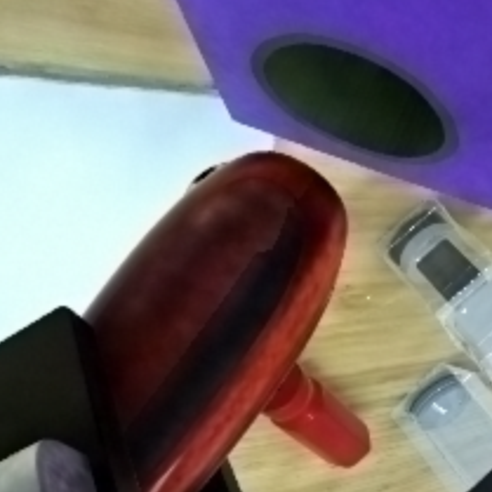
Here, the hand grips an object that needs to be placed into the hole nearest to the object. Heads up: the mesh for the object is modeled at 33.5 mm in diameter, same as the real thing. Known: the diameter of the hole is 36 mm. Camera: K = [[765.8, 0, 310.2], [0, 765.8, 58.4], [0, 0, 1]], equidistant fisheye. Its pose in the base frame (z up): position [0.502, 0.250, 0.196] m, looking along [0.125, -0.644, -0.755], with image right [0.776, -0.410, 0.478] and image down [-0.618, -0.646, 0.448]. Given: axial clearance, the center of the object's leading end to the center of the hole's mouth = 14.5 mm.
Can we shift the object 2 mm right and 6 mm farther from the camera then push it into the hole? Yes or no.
No. That move goes the wrong way. Swing the object's back end 9° right and 6° farther from the camera, pivoting on its leading end. Shift the object 2 mm right and 6 mm closer to the camera. Then guide it straight in.
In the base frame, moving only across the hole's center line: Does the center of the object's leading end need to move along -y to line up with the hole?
no
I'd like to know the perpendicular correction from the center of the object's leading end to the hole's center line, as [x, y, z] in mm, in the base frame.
[2.4, 3.7, 4.7]
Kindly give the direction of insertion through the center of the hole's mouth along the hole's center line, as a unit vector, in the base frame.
[0.87, 0.05, -0.50]
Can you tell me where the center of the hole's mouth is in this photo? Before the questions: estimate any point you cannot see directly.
(352, 104)
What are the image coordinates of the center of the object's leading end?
(305, 177)
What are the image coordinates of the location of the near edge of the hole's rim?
(373, 62)
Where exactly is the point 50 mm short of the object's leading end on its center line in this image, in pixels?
(141, 403)
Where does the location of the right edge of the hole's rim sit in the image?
(441, 147)
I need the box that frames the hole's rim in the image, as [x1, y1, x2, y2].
[263, 44, 444, 157]
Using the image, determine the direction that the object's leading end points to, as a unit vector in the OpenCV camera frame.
[0.53, -0.67, 0.52]
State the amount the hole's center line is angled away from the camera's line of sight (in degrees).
65°
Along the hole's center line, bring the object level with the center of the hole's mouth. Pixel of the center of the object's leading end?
(337, 112)
